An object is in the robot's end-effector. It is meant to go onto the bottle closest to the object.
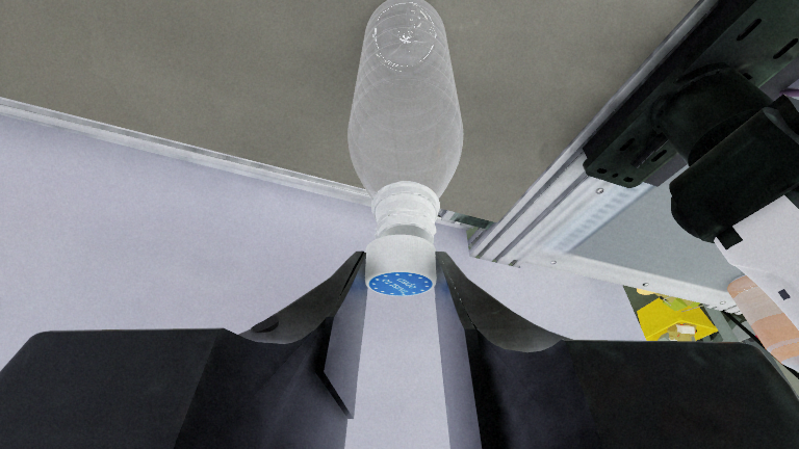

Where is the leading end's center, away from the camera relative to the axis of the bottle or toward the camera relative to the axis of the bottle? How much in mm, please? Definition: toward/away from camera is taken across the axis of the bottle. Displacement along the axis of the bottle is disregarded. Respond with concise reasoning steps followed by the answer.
Leading end at (400, 251), bottle at (405, 241)
Gap along the axis ≈ 3.6 mm
Pushed straight on, it lands at (400, 244)
Its miss has a component of 3.7 px away from the camera
Scale that way ≈ 1.35 px/mm
Offset = 3.7 / 1.35 = 2.7 mm
Answer: away, 2.7 mm
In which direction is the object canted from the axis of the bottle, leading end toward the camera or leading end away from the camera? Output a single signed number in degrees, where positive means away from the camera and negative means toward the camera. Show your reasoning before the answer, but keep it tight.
If it were straight, the object would be seen about 55° from end-on
It's seen about 63° from end-on
Its rear end leans 63 - 55 = 8° away from the camera, so its leading end points toward the camera
Answer: -8
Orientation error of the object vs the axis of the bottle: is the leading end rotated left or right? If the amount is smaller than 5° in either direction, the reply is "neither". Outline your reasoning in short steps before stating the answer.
Leading end at (400, 251)
10 mm back along its center line: (400, 272)
If it were straight, that would be at (400, 271)
The difference has a component of 0.2 px right
At about 2.38 px/mm, that's 0.2 / 2.38 = 0.1 mm
Its rear end leans asin(0.1 / 10) = 1° that way, so its leading end points left
Answer: neither
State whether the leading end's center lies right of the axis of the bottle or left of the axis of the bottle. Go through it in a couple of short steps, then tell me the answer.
Leading end at (400, 251), bottle at (405, 241)
Gap along the axis ≈ 3.6 mm
Pushed straight on, it lands at (400, 244)
Its miss has a component of 4.7 px left
Scale that way ≈ 2.27 px/mm
Offset = 4.7 / 2.27 = 2.1 mm
Answer: left
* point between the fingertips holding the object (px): (400, 248)
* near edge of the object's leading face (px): (400, 234)
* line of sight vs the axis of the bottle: 53°
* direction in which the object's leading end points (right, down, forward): [0.01, -0.85, 0.52]
